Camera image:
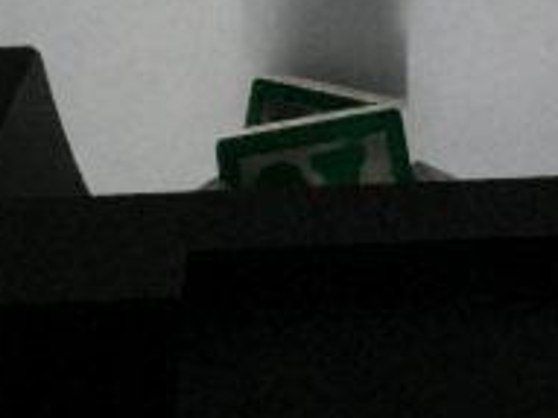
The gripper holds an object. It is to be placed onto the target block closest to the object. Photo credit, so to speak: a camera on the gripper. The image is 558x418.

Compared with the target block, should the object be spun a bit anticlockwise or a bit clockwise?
clockwise
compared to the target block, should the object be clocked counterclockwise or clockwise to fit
clockwise
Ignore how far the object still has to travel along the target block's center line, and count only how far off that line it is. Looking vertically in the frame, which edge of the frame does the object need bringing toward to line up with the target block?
The top edge
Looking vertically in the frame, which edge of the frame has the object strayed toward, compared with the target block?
The bottom edge
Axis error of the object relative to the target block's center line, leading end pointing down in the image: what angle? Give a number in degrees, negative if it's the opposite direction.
1.0
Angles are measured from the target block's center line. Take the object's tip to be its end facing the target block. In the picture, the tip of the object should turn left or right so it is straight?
right
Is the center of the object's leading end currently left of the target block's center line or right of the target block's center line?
right
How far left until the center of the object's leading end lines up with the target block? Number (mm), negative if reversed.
3
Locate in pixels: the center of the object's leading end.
[320, 203]
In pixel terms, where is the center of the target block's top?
[309, 172]
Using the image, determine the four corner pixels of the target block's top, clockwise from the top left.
[251, 75], [398, 107], [373, 280], [219, 239]
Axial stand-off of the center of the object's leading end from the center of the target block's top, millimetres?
Hard to tell when looking along the axis: roughly 0 to 16 mm. A look from the side would help.
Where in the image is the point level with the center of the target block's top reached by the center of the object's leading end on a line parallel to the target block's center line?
[325, 199]
